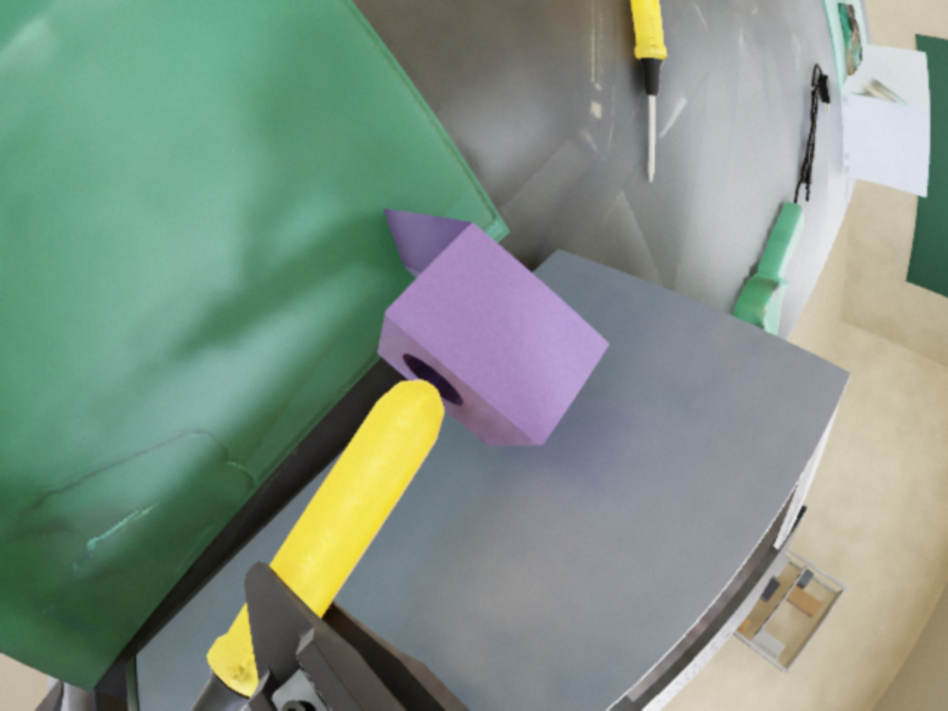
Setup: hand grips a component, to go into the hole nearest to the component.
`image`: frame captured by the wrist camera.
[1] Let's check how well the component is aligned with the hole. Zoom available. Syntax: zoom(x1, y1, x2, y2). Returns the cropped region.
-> zoom(240, 300, 560, 620)
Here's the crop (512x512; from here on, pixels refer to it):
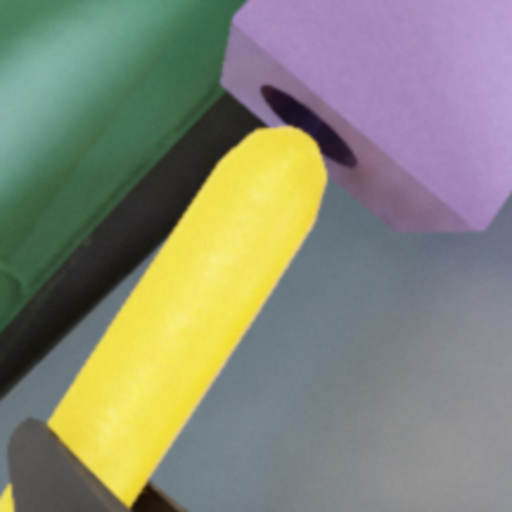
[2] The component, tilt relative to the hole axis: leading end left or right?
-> left
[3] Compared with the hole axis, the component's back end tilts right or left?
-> right
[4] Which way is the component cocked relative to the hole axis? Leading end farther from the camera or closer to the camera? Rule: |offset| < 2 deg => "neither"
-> farther
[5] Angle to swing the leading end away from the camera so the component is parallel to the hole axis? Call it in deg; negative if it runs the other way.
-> -8
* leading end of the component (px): (302, 139)
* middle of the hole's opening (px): (308, 127)
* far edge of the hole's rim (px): (300, 137)
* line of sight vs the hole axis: 77 deg
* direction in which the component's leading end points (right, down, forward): [0.49, -0.74, 0.46]
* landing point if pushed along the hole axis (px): (310, 129)
